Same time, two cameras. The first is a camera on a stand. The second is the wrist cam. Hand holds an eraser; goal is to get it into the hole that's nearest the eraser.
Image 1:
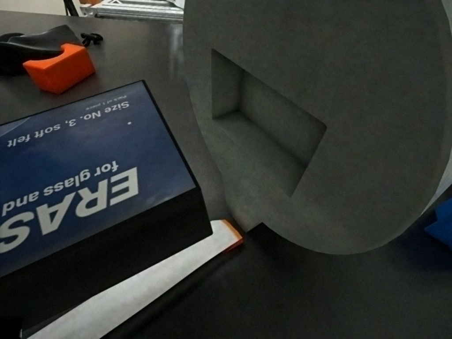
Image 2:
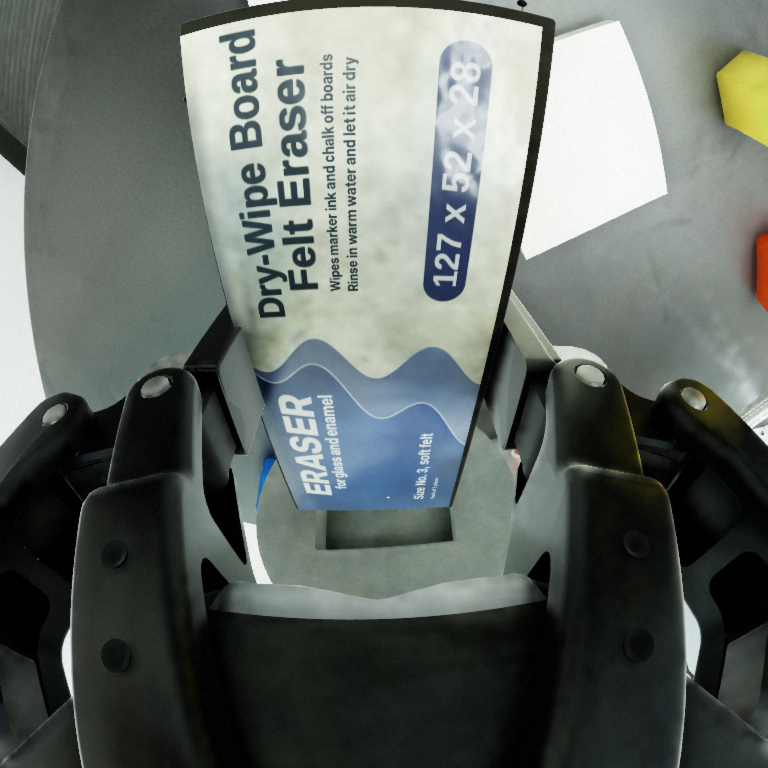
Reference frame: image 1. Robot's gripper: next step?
Swing the eraser's back end 9° toward the viewer, pivoting on its leading end. Then guide it straight in.
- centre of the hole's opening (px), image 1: (250, 121)
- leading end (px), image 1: (178, 153)
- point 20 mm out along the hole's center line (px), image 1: (206, 140)
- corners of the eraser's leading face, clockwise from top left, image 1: (143, 76), (202, 188), (214, 235), (166, 137)
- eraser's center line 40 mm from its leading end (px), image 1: (51, 204)
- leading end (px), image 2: (374, 473)
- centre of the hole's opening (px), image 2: (383, 506)
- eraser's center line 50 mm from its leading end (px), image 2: (372, 366)
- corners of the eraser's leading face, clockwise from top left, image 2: (304, 439), (443, 437), (454, 508), (296, 510)
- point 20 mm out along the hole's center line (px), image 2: (377, 488)
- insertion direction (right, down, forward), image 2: [0.11, 0.63, 0.77]
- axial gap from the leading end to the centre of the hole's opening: 31.1 mm
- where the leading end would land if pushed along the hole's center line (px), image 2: (384, 504)
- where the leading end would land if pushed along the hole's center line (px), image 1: (249, 123)
